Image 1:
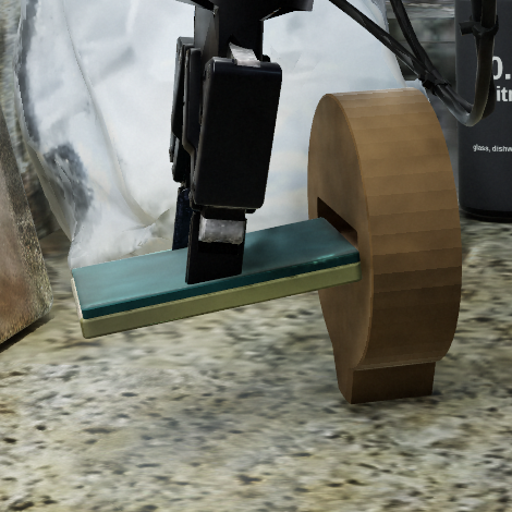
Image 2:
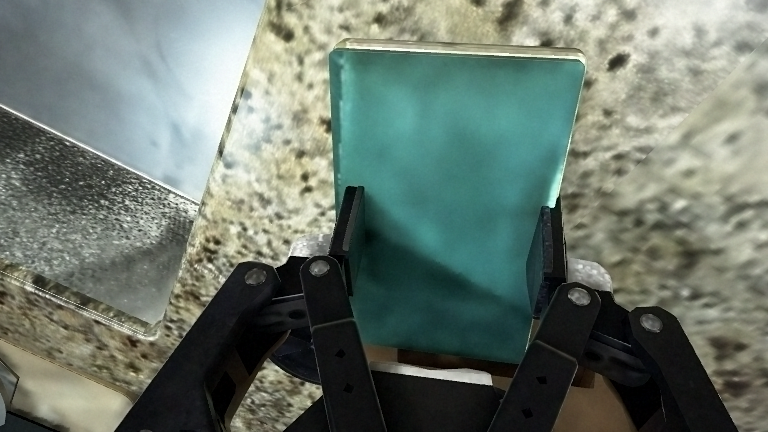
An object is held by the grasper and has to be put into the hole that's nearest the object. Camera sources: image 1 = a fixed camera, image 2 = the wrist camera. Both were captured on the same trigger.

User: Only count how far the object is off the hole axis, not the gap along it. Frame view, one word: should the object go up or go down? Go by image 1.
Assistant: up
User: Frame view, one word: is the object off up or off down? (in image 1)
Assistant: down
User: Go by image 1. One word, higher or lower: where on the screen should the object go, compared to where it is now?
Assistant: higher
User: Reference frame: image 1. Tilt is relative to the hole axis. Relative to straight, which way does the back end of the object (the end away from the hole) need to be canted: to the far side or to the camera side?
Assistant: Camera side
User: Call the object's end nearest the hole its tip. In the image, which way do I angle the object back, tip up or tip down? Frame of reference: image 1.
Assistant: Tip down
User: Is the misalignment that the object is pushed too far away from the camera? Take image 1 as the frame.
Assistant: No
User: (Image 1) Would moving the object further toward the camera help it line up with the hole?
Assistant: No
